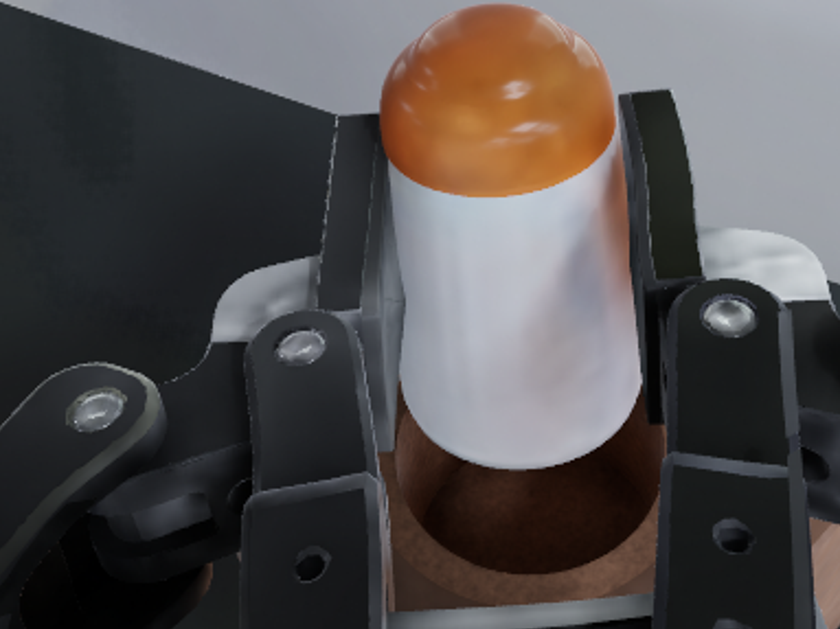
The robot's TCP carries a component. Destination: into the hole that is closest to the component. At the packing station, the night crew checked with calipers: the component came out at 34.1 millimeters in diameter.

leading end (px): [522, 387]
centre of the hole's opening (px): [529, 447]
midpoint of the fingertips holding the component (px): [502, 160]
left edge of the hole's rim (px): [395, 456]
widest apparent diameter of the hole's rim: 269 px
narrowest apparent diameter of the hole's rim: 237 px
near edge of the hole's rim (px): [539, 574]
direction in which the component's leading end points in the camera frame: [0.11, 0.80, 0.58]
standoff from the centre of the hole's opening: 4 mm
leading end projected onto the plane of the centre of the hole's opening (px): [523, 402]
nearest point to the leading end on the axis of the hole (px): [527, 432]
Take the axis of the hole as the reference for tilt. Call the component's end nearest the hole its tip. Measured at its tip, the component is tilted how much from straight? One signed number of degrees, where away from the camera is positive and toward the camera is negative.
-10°
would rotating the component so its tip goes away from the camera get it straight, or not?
yes
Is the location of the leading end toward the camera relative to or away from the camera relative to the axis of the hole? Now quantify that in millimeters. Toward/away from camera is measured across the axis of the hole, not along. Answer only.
away, 7 mm
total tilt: 10°
